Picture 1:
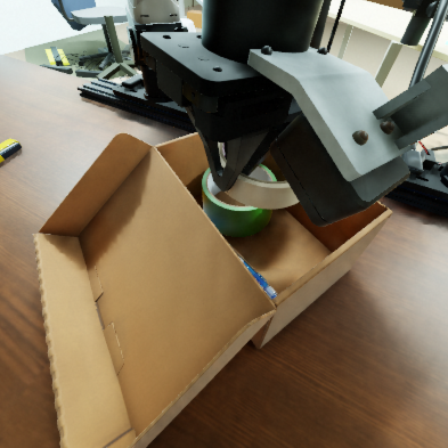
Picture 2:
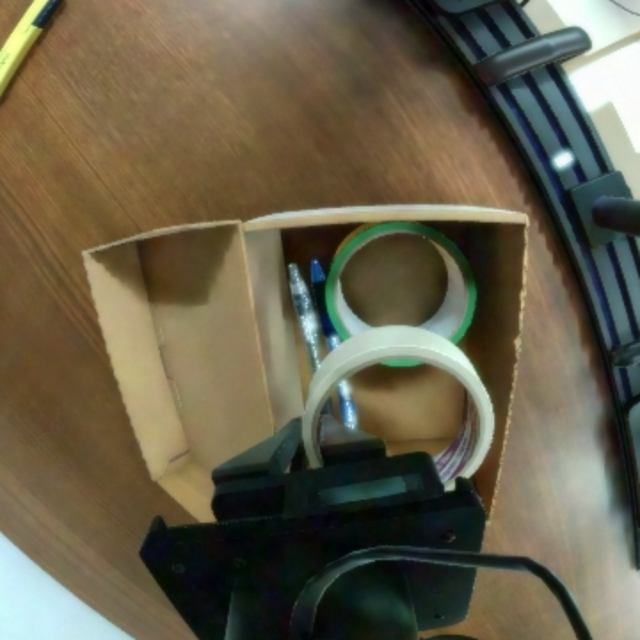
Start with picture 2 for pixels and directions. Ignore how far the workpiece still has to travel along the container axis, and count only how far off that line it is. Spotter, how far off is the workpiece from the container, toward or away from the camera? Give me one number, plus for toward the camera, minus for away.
-2 mm
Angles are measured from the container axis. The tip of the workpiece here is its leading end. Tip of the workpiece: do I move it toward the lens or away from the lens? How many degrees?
Away from the lens, 2°
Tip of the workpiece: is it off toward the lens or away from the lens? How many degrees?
Toward the lens, 2°
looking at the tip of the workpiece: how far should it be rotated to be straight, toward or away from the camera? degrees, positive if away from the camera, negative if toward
+2°
